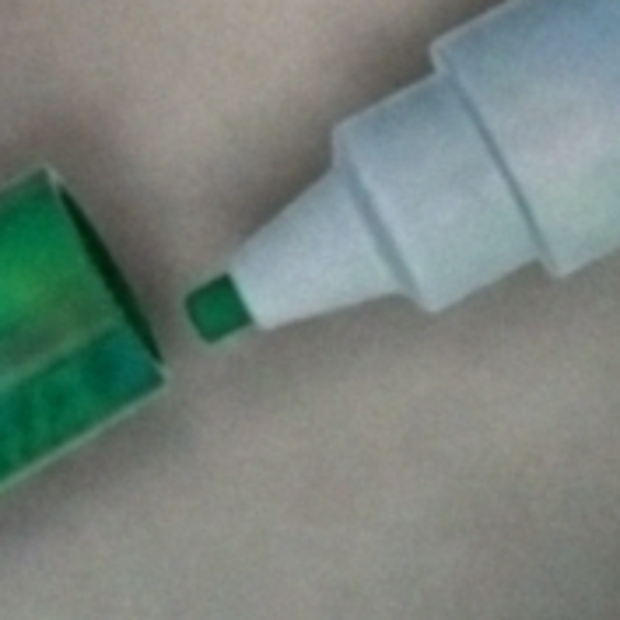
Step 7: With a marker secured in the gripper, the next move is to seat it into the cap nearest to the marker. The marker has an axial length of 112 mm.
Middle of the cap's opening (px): (111, 274)
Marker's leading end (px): (193, 322)
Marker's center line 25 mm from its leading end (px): (533, 138)
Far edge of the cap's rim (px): (119, 271)
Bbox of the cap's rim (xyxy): [57, 182, 163, 366]
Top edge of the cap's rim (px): (58, 182)
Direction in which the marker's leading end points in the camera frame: [-0.88, 0.47, -0.06]
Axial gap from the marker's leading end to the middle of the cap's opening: 3 mm
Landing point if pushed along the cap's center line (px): (147, 349)
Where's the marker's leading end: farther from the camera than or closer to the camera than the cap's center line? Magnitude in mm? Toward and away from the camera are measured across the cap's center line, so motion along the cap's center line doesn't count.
Can't tell exactly from this view: probably between 9 mm closer and 2 mm farther. A closer look or another angle would help.
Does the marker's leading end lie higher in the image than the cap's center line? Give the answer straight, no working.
No
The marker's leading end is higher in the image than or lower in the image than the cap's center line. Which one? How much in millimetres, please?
Lower, 5 mm
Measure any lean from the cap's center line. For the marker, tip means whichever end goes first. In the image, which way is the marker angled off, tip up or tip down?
Tip up
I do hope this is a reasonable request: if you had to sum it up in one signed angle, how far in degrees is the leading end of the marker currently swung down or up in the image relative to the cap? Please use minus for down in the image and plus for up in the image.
+2°
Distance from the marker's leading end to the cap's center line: 7 mm
